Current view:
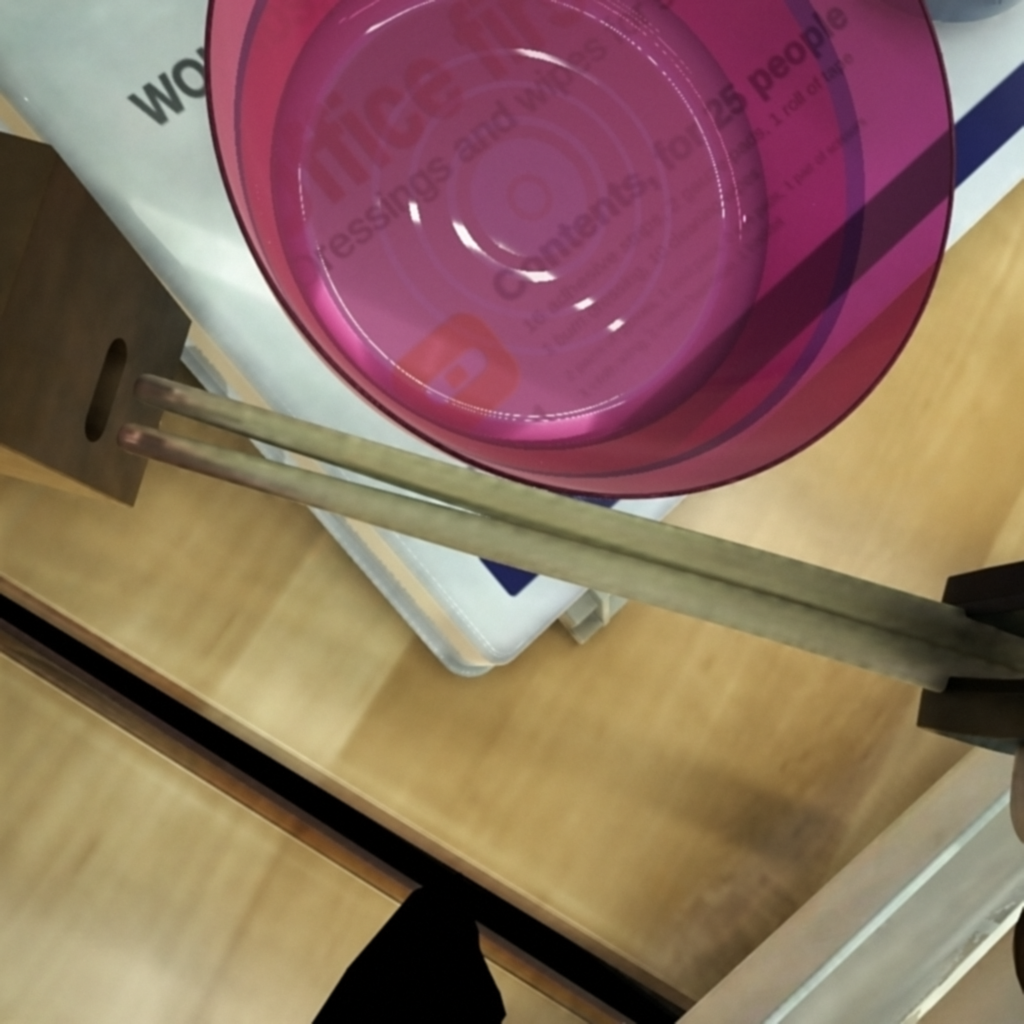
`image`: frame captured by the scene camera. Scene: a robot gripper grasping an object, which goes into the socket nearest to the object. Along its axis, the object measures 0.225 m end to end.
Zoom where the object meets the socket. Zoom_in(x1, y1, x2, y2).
zoom_in(0, 100, 530, 630)
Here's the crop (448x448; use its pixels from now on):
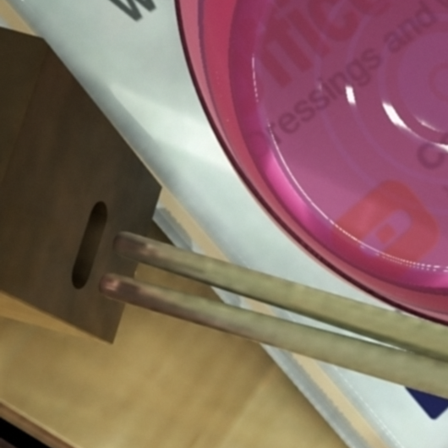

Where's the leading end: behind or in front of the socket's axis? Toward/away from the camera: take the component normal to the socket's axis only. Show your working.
Leading end at (108, 261), socket at (90, 245)
Gap along the axis ≈ 6.9 mm
Pushed straight in, it lands at (65, 250)
Its miss has a component of 22.3 px toward the viewer
Scale that way ≈ 2.26 px/mm
Offset = 22.3 / 2.26 = 9.9 mm
Answer: In front

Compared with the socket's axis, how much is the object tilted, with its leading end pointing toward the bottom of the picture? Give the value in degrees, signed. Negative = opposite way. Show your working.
Leading end at (108, 261)
30 mm back along its center line: (294, 317)
If it were straight, that would be at (294, 312)
The difference has a component of 4.9 px toward the bottom of the picture
At about 6.4 px/mm, that's 4.9 / 6.4 = 0.8 mm
Its rear end leans asin(0.8 / 30) = 2° that way, so its leading end points toward the top of the picture
Answer: -2

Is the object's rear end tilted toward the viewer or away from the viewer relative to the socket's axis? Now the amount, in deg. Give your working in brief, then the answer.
If it were straight, the object would be seen about 72° from end-on
It's seen about 75° from end-on
Its rear end leans 75 - 72 = 3° away from the viewer, so its leading end points toward the viewer
Answer: Away, 3 deg

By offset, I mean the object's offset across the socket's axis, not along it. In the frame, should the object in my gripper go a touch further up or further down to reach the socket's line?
up

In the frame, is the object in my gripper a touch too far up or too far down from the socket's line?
down

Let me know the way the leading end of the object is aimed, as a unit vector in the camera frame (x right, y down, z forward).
[-0.96, -0.28, -0.05]
